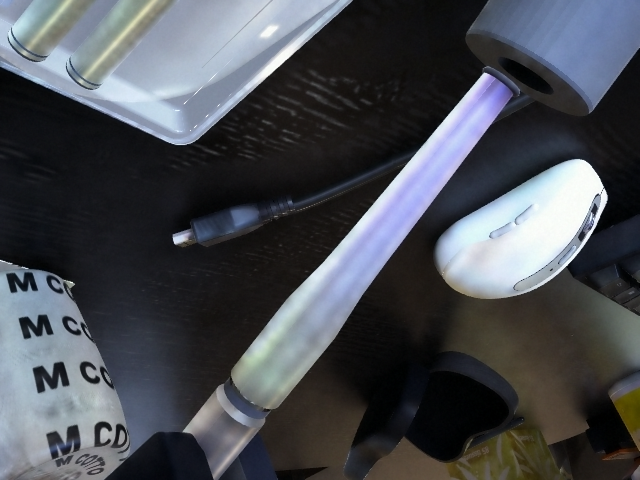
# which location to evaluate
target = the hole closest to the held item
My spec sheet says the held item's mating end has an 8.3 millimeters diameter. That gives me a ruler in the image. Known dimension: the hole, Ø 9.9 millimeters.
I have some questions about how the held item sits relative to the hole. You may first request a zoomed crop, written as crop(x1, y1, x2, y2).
crop(320, 0, 640, 320)
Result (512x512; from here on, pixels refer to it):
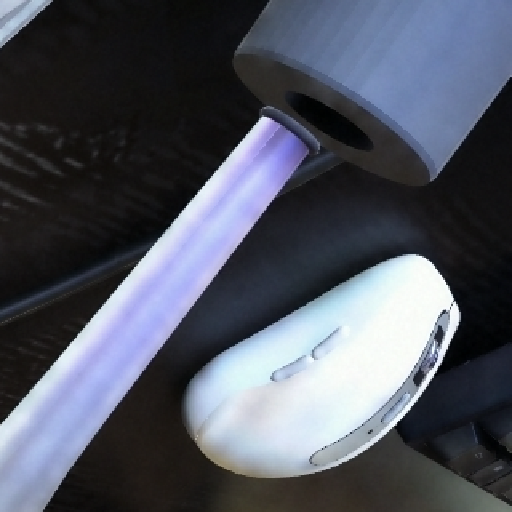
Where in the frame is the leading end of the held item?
(293, 126)
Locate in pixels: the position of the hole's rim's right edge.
(373, 150)
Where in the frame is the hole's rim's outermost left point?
(283, 93)
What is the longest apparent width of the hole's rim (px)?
107 px
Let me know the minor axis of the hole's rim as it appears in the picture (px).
25 px
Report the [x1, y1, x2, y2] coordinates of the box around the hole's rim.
[283, 91, 374, 151]
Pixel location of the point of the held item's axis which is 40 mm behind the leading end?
(11, 475)
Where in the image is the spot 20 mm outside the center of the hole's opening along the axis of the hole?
(203, 297)
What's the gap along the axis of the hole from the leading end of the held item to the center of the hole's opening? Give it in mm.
4 mm
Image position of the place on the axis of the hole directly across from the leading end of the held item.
(302, 157)
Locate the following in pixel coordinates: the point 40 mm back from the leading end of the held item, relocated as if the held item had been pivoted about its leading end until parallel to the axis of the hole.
(33, 495)
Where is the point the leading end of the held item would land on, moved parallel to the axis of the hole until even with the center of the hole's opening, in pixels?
(321, 86)
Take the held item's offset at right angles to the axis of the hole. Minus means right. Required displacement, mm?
-2 mm
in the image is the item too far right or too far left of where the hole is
too far left
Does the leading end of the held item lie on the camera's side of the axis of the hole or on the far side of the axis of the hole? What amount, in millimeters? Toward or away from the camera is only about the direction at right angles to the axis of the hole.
Camera's side, 9 mm
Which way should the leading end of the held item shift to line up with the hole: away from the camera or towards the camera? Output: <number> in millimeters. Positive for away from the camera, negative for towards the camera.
9
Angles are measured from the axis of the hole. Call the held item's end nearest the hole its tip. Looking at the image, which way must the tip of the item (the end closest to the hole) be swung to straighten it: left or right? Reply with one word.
left
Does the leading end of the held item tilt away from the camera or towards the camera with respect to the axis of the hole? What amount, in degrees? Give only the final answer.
Towards, 1°
